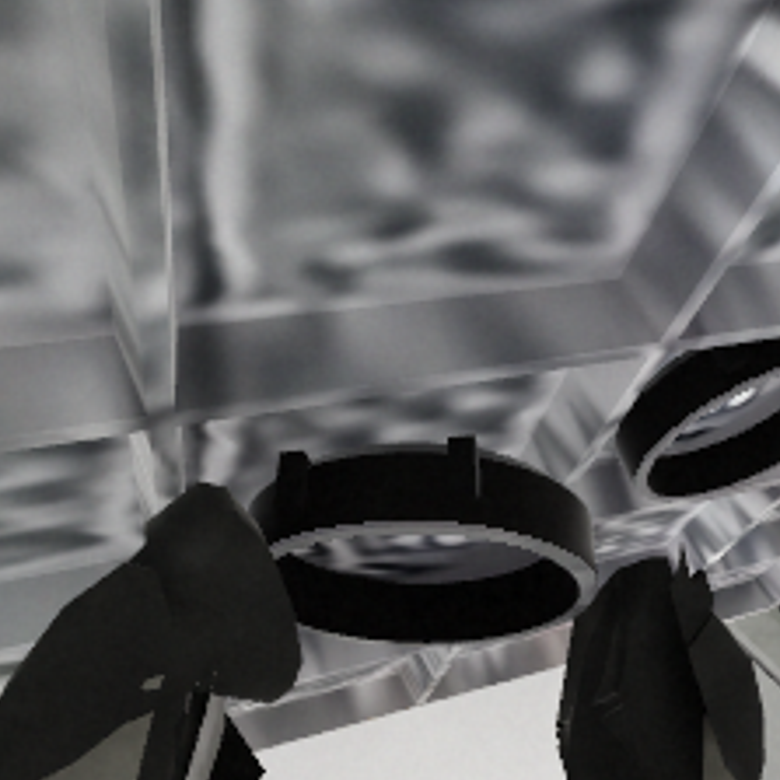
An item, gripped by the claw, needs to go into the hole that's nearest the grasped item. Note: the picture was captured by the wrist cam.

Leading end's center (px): x=418, y=514
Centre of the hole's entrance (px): x=397, y=493
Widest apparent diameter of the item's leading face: 318 px
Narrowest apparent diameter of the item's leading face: 135 px
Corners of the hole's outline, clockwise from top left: x=174, y=426, x=650, y=355, x=530, y=533, x=186, y=608
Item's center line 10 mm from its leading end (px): x=417, y=582
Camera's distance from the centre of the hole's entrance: 13.0 cm
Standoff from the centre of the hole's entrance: 9.2 mm
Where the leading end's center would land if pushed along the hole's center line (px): x=398, y=459
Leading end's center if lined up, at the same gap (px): x=415, y=545
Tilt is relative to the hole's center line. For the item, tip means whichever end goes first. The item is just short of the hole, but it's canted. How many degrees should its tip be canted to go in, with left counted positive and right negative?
+19°
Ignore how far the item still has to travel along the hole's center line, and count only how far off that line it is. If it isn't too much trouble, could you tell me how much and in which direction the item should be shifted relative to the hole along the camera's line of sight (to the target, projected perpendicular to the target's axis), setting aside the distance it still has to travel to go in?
10.7 mm away from the camera
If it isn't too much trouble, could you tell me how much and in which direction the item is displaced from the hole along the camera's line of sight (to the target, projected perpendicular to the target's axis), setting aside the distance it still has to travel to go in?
10.7 mm toward the camera
